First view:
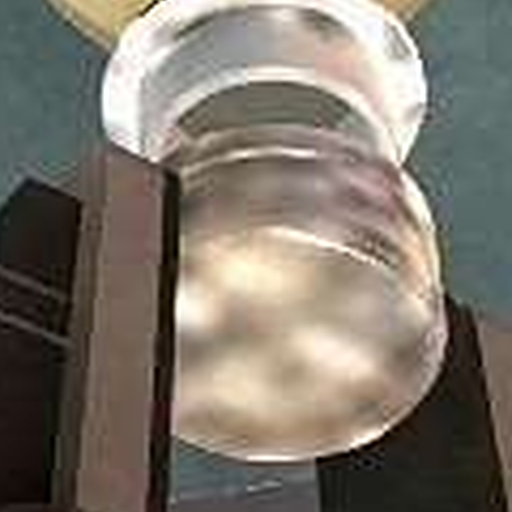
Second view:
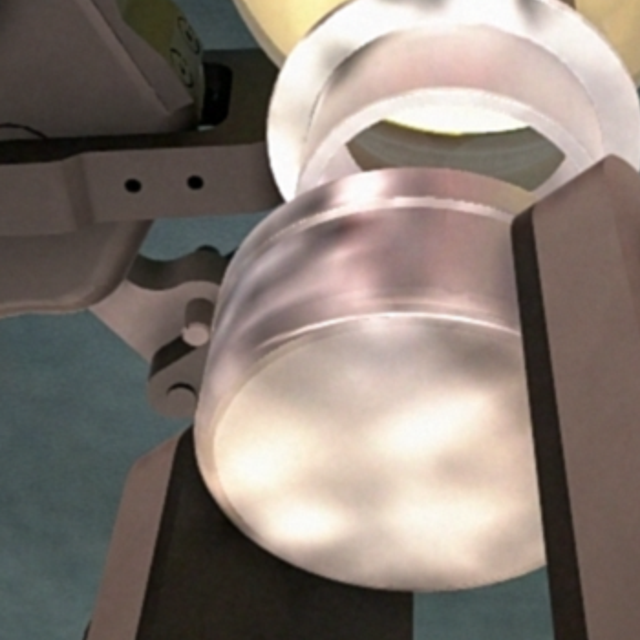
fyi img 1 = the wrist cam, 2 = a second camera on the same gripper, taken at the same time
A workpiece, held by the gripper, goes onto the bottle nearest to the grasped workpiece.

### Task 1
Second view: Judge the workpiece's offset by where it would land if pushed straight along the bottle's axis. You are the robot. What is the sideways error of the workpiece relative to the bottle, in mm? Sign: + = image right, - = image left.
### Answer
-1.8 mm
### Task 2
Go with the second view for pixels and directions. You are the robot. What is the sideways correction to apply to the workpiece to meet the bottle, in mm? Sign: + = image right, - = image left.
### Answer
+1.8 mm
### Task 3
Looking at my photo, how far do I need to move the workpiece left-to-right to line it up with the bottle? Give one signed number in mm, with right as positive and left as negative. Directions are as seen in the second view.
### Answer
+1.8 mm
